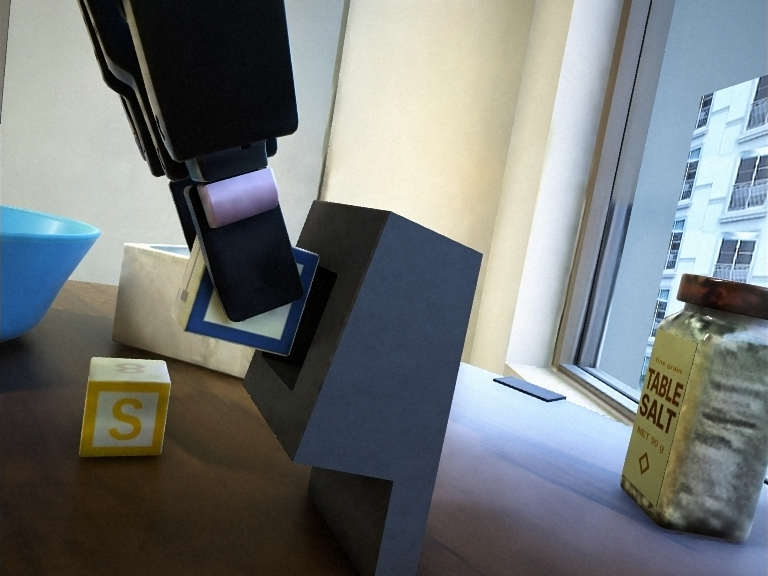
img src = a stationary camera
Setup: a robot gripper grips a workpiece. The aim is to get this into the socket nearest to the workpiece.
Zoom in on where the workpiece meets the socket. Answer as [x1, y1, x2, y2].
[150, 160, 450, 460]
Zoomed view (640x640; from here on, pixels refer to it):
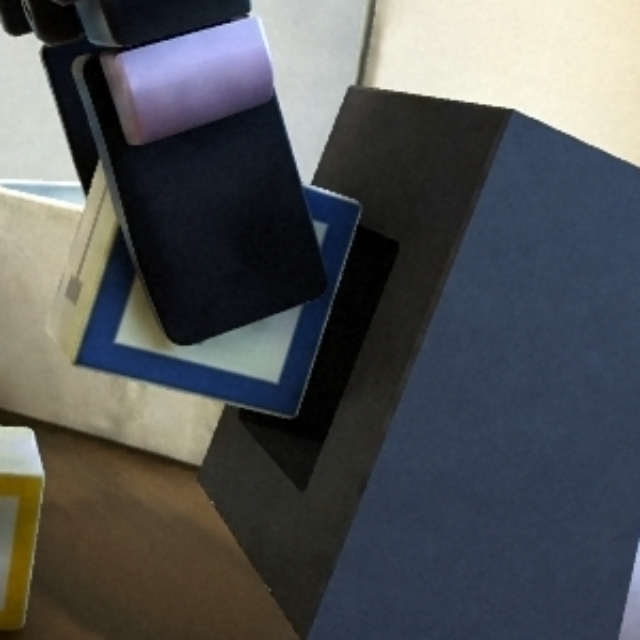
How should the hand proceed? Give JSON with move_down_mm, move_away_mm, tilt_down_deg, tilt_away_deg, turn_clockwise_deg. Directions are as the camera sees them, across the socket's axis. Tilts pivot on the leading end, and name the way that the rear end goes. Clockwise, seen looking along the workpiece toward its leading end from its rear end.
{"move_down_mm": 4.8, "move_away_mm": -2.0, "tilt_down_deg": -2, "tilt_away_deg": -2, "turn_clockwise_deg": 5}
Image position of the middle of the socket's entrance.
[311, 338]
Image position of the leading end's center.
[298, 298]
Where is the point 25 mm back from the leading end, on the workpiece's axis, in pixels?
[127, 248]
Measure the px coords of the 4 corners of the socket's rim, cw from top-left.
[318, 206], [401, 243], [303, 496], [236, 417]
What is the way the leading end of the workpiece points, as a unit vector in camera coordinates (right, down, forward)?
[0.85, 0.28, 0.45]
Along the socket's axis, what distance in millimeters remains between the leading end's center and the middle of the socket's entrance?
3.0 mm
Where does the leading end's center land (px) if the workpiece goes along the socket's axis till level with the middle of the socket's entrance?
[317, 305]
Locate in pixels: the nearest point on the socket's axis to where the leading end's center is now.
[292, 332]
